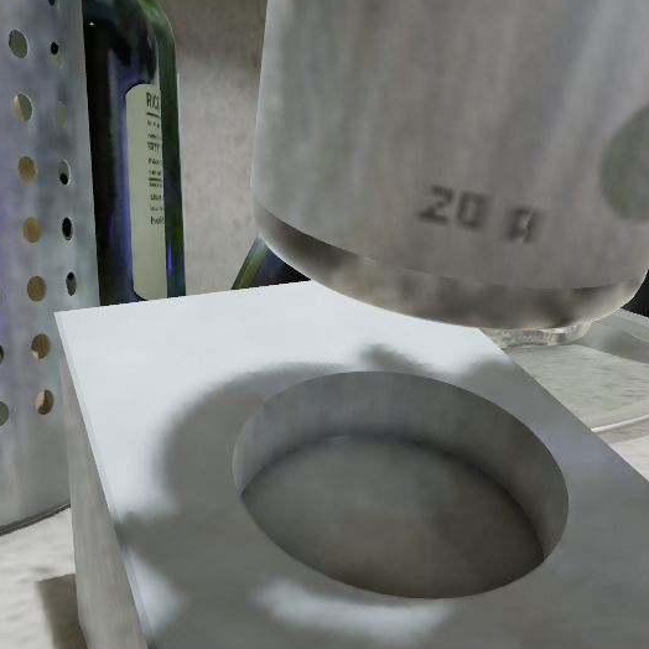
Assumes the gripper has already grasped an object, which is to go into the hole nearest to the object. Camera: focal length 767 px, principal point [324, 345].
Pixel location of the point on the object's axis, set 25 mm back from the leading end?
[487, 30]

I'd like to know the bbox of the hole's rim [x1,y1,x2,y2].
[232, 370, 568, 599]

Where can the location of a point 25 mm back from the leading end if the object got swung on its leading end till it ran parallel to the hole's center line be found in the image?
[478, 31]

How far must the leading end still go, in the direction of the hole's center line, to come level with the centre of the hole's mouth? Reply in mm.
33 mm

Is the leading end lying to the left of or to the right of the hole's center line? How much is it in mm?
0 mm

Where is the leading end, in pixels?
[438, 254]

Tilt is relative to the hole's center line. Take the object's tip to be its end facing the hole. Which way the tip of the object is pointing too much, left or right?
It points too much to the left.

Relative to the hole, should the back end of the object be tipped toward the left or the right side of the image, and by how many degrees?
Toward the left side, 2 degrees

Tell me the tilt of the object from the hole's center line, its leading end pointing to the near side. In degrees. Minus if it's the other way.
5

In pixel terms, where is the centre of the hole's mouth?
[399, 464]

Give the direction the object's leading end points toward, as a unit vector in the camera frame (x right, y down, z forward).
[-0.14, 0.88, 0.46]

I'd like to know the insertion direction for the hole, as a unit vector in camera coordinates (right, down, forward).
[-0.09, 0.85, 0.53]
